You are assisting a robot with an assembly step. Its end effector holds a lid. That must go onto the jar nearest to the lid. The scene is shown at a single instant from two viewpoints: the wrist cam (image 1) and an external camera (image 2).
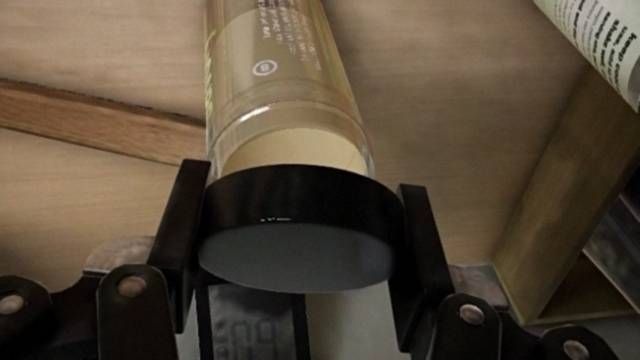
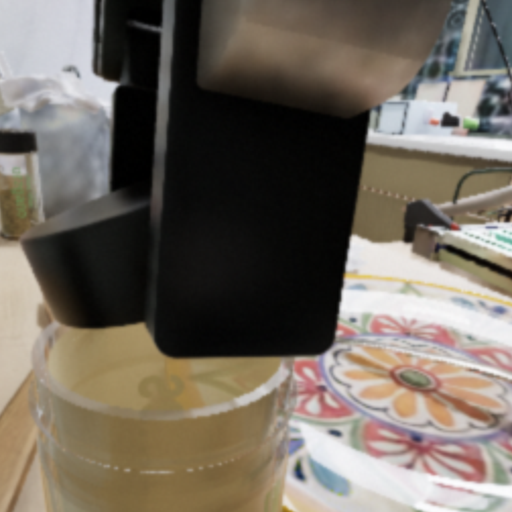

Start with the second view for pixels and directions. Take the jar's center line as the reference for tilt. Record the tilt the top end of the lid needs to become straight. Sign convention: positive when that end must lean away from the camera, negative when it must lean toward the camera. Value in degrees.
-3°
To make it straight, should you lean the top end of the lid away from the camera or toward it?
toward
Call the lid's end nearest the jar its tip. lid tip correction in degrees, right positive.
-20
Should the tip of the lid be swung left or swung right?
It should be swung left.
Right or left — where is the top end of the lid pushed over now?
It is pushed over to the left.
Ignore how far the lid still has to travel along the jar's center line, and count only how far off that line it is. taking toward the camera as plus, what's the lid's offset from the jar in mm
-2.0 mm
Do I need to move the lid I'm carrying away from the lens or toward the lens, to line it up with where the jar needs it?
I need to move it toward the lens.
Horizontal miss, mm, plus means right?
5.1 mm
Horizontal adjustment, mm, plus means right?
-5.1 mm
